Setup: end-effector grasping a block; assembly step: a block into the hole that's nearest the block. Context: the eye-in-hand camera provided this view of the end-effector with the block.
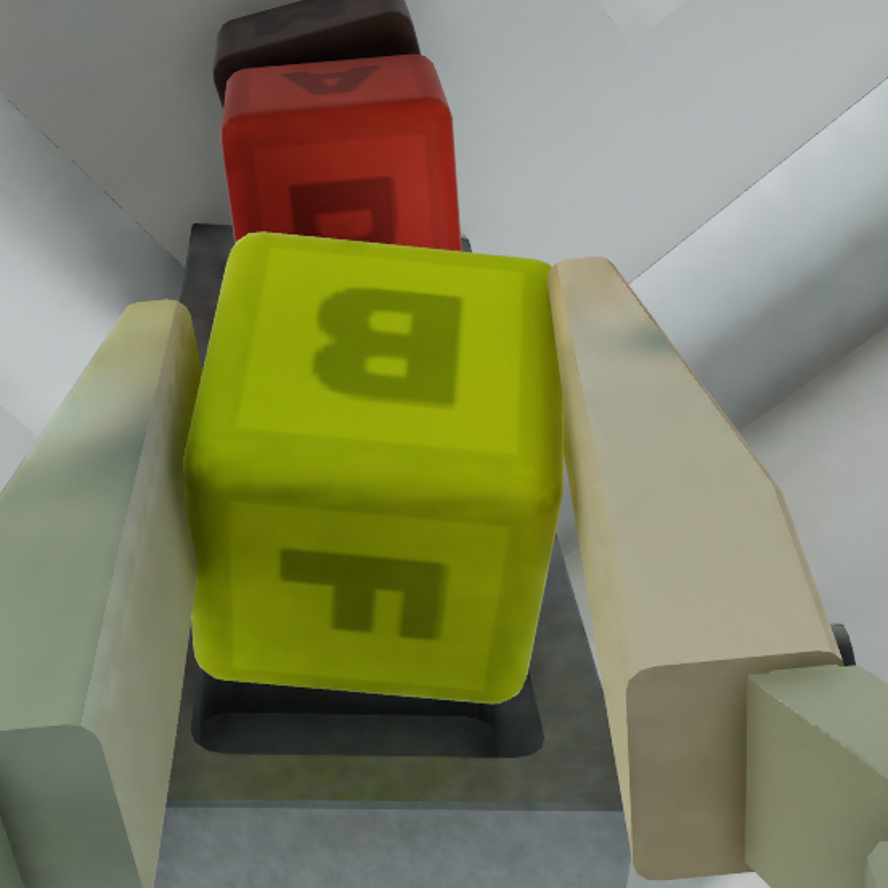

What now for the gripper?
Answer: Swing the block's tail end 21 degrees away from the camera, pivoting on its leading end. Roll it 6 degrees counterclockwise, as seen from its tail end. Then slide it straight in.

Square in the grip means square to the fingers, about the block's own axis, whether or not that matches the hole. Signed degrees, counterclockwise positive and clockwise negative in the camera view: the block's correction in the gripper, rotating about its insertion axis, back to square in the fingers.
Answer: 6°

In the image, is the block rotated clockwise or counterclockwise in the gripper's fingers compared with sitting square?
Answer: clockwise

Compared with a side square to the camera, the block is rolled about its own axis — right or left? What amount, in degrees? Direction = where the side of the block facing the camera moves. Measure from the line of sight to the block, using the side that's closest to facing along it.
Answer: Left, 2 degrees

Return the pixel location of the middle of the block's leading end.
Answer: (370, 576)

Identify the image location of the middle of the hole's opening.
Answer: (364, 657)

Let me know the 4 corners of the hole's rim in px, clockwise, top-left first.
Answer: (205, 570), (507, 578), (549, 758), (189, 753)

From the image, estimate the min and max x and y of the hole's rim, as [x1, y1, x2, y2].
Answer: [189, 570, 549, 758]

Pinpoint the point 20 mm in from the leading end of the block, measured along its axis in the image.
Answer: (380, 450)

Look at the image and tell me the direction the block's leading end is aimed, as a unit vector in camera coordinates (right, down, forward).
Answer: [-0.09, 0.67, 0.74]

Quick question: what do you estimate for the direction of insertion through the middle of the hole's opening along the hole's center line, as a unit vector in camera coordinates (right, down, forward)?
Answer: [-0.09, 0.89, 0.45]

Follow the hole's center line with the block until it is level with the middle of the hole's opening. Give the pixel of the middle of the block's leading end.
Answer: (364, 657)
